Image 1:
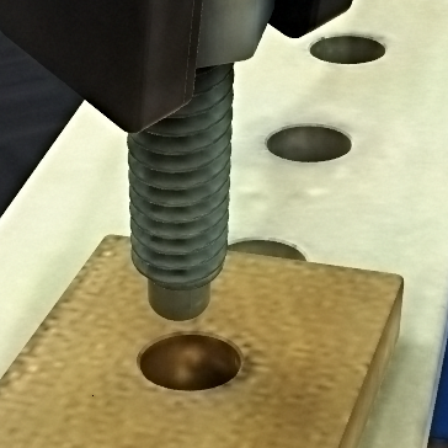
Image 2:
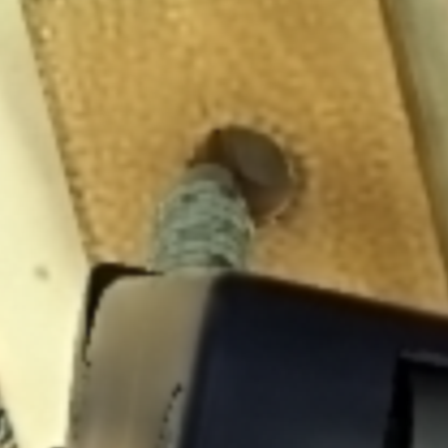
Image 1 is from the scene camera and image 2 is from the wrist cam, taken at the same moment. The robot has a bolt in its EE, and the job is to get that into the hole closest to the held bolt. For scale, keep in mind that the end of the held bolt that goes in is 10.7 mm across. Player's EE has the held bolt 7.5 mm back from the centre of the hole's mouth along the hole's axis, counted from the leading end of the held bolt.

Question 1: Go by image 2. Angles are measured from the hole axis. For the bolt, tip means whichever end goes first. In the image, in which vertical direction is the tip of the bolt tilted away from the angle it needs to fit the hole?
Up

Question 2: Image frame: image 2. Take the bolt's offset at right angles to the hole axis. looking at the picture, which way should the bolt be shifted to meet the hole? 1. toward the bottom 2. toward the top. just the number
1

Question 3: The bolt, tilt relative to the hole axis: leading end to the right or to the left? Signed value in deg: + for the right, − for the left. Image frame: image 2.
-9

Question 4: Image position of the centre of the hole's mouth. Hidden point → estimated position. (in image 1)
(190, 360)

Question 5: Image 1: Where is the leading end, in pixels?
(179, 299)

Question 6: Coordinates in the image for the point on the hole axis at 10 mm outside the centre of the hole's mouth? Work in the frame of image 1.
(189, 289)

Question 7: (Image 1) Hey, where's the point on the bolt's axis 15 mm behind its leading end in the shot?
(179, 208)

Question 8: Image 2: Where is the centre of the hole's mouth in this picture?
(239, 179)

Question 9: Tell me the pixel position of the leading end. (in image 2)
(208, 190)

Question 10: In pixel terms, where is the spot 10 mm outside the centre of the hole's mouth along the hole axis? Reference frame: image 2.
(220, 204)

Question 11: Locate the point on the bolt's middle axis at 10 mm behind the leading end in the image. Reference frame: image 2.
(202, 236)

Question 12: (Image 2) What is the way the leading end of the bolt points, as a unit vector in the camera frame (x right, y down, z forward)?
[0.13, -0.39, 0.91]

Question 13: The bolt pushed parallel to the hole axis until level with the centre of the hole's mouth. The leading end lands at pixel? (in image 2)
(223, 172)

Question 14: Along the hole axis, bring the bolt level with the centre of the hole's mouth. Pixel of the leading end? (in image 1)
(180, 352)

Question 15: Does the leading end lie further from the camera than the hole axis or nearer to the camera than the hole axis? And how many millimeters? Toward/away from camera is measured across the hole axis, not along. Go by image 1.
2 mm further

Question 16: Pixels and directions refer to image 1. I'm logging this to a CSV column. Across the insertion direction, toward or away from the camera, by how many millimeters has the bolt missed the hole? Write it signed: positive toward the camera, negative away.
-2
